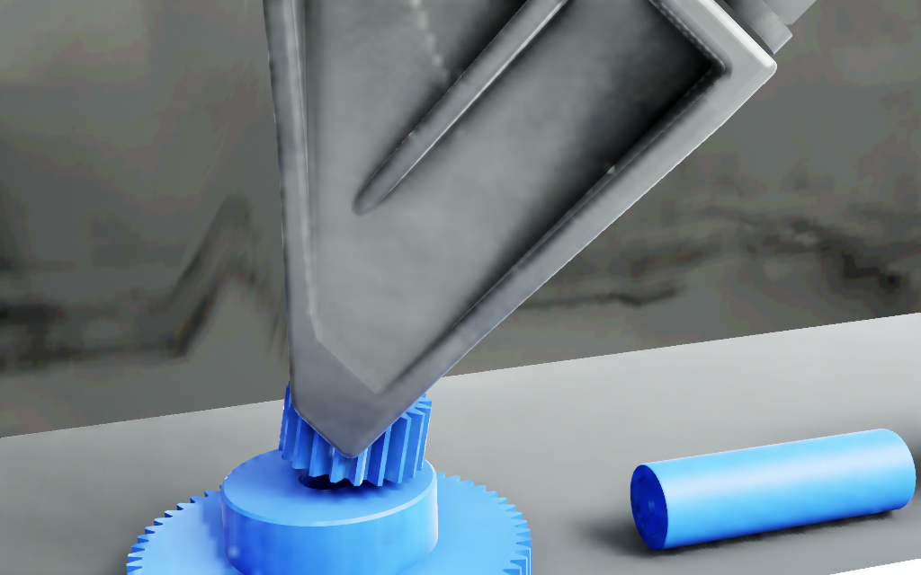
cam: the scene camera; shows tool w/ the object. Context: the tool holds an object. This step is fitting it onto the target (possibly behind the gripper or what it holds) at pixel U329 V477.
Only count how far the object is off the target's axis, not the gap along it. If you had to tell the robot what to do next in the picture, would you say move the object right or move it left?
I'd say move it left.

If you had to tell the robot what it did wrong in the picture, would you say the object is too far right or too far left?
I'd say it's too far right.

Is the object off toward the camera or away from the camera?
toward the camera

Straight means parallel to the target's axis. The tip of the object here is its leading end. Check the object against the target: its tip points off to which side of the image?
Left

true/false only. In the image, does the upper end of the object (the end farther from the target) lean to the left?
false

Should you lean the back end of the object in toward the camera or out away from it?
away

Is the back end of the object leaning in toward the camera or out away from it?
toward
